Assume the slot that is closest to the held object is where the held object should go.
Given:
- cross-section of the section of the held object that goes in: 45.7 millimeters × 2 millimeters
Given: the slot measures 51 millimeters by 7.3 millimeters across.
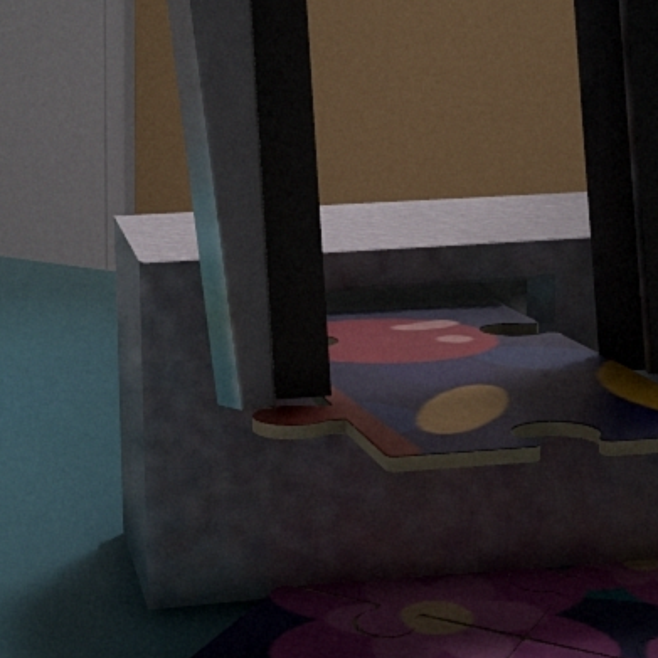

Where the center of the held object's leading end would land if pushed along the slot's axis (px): [367, 311]
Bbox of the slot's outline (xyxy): [235, 279, 527, 339]
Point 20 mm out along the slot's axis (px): [417, 342]
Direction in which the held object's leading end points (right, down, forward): [-0.21, -0.14, 0.97]
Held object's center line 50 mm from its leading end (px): [467, 380]
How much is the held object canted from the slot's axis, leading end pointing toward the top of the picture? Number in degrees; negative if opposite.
-5
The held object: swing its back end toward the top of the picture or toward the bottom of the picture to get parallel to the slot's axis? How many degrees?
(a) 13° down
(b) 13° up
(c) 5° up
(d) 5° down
d
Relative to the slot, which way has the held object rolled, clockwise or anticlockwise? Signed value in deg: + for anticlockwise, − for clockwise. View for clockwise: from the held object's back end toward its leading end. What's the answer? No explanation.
-1
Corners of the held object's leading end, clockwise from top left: [238, 316], [499, 303], [499, 314], [238, 328]
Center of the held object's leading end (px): [371, 315]
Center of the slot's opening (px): [383, 309]
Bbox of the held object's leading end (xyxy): [238, 303, 499, 328]
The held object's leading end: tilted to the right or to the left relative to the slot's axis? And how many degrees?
Left, 1°
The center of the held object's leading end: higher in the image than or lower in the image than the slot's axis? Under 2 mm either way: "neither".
neither
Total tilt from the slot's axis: 5°
